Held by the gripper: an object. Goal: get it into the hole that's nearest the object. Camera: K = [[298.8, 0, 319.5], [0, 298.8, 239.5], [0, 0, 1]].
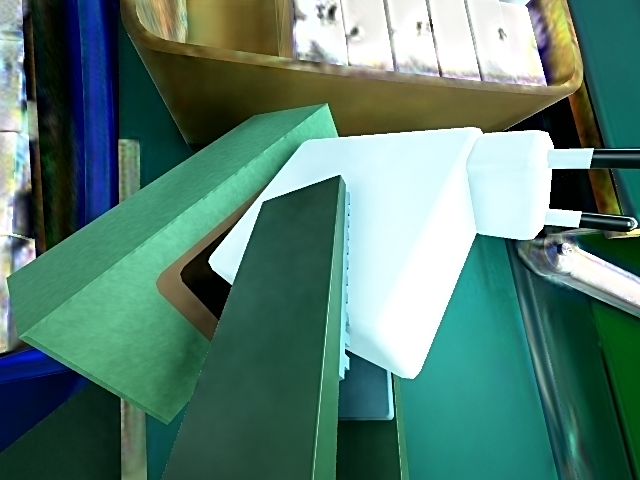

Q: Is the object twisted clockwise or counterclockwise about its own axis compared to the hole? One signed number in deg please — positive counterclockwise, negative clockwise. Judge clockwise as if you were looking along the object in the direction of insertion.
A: 10.1
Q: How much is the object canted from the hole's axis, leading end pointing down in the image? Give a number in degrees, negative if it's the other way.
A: 0.5
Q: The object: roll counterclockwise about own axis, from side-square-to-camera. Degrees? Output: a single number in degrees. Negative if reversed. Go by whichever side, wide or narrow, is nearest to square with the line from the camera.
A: -33.6
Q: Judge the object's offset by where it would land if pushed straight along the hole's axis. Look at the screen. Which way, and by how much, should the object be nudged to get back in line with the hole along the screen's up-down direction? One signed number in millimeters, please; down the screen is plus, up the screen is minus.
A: +9.5 mm
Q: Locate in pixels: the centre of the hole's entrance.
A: (268, 241)
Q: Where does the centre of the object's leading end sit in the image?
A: (278, 218)
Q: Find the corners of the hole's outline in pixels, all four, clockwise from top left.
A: (175, 274), (304, 162), (329, 221), (228, 331)
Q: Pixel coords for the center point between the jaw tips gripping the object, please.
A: (330, 237)
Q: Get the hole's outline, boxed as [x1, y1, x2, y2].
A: [175, 162, 329, 331]
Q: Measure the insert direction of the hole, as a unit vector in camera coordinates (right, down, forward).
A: [-0.74, -0.17, 0.65]
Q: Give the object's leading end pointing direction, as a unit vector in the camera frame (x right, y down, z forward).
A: [-0.74, -0.16, 0.66]
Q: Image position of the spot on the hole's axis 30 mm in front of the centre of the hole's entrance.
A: (328, 259)
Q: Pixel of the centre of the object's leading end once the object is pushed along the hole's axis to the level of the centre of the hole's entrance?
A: (273, 217)
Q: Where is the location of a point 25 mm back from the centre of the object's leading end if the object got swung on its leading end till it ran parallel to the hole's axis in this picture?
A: (329, 228)
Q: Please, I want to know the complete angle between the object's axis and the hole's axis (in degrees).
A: 0.6 degrees
